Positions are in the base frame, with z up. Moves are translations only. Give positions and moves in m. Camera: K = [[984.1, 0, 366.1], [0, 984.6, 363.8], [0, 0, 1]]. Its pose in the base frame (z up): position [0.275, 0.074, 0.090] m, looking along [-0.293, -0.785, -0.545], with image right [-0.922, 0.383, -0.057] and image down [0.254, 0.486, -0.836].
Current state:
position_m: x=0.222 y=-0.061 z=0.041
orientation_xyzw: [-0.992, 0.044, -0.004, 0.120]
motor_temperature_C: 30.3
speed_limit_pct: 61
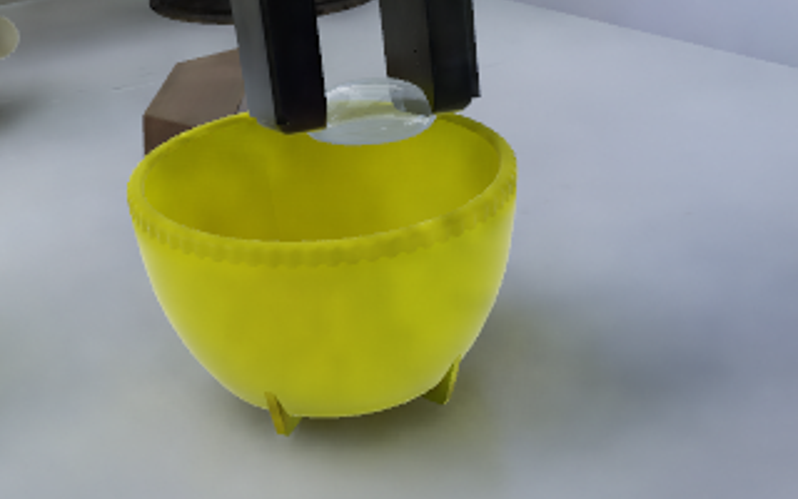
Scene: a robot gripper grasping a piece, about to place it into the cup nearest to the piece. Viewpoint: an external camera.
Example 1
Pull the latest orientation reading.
[-0.992, 0.044, -0.004, 0.120]
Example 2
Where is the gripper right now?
x=0.222 y=-0.061 z=0.041
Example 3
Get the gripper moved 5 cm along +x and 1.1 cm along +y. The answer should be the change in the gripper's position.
x=0.050 y=0.011 z=0.000
